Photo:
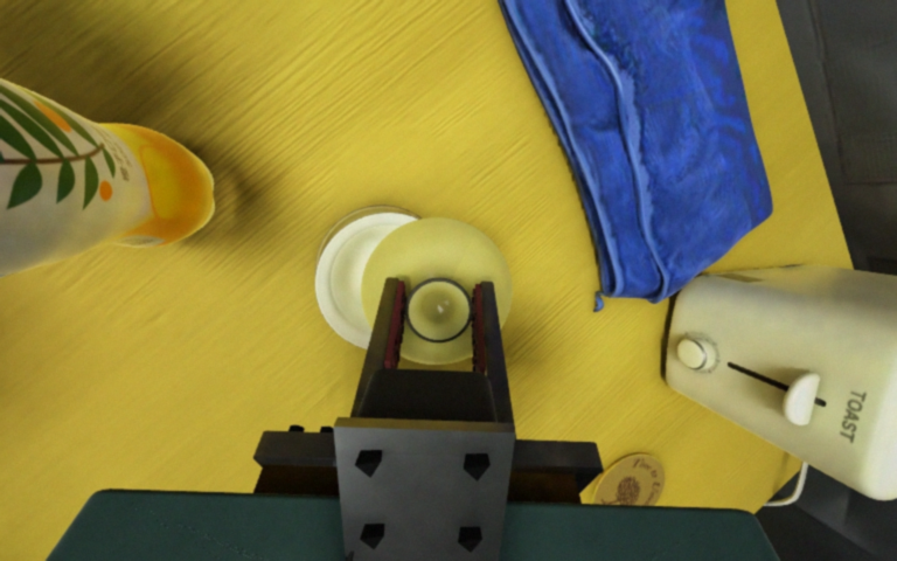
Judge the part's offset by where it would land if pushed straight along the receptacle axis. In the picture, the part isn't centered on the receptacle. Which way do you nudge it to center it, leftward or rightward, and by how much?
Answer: Leftward, 18.1 mm

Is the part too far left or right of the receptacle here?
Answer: right

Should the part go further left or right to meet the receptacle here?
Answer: left

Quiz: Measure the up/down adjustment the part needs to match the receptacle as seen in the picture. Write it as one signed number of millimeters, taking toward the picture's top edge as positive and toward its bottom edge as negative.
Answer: -6.4 mm

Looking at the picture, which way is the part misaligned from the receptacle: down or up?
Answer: Up

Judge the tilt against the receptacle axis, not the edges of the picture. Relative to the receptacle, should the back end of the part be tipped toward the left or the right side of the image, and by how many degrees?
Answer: Toward the right side, 12 degrees

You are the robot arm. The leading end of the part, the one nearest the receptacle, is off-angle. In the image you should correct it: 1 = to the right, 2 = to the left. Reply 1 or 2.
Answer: 2
